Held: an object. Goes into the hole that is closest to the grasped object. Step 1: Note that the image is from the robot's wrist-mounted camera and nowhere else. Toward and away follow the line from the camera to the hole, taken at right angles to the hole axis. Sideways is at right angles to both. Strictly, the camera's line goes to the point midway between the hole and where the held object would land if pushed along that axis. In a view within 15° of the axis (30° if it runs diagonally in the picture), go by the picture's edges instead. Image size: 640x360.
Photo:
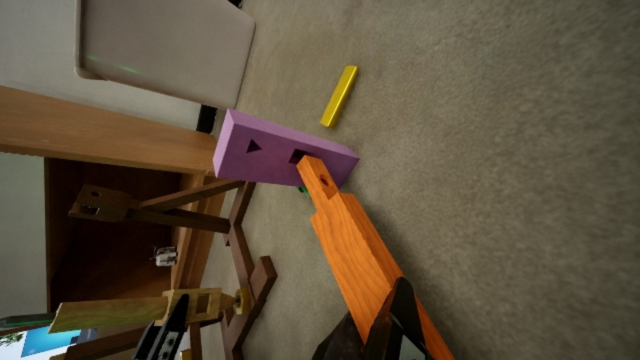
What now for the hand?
Swing the object's tail end 7° right and 9° towards the camera, pivoting on its leading end. Turn it 4° counterclockwise, as seen from its tail end. Move the object 3 mm left and 5 mm towards the camera. Then push it straight in.
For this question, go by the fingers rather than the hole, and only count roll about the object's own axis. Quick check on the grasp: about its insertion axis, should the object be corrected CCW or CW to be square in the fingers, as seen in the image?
CCW
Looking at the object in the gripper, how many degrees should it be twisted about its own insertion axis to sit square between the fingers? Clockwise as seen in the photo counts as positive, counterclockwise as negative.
-8°
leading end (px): [308, 162]
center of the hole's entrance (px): [301, 158]
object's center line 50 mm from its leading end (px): [336, 216]
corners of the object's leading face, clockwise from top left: [304, 154], [321, 159], [312, 169], [295, 165]
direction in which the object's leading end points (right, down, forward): [-0.40, -0.76, 0.52]
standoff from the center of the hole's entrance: 3 mm
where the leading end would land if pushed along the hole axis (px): [307, 160]
